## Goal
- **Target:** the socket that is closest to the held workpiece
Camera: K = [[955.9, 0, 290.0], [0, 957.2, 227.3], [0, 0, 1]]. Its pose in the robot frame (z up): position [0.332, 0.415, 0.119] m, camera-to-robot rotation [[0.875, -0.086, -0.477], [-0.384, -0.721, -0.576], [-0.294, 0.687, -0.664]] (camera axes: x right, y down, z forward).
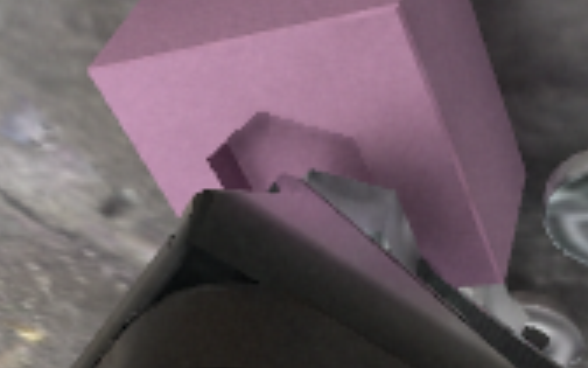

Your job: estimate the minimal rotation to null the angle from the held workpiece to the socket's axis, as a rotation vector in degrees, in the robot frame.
[3, -4, 0]

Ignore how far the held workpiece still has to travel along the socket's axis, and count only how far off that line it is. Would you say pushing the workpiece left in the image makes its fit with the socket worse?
No

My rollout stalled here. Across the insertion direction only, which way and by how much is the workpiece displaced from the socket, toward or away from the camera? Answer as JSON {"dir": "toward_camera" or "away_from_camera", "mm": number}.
{"dir": "away_from_camera", "mm": 2}

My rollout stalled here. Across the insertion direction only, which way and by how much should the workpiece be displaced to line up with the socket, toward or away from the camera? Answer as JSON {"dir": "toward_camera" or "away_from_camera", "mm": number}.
{"dir": "toward_camera", "mm": 2}

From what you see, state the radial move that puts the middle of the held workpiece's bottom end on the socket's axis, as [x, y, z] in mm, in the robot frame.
[-5.3, 6.4, 0.0]

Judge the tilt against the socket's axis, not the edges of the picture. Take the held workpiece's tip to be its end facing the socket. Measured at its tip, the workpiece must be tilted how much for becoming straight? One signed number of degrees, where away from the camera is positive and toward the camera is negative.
-5°
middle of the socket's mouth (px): (295, 185)
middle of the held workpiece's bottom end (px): (342, 230)
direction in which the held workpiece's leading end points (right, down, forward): [0.25, -0.64, 0.73]
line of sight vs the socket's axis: 46°
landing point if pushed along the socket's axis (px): (347, 216)
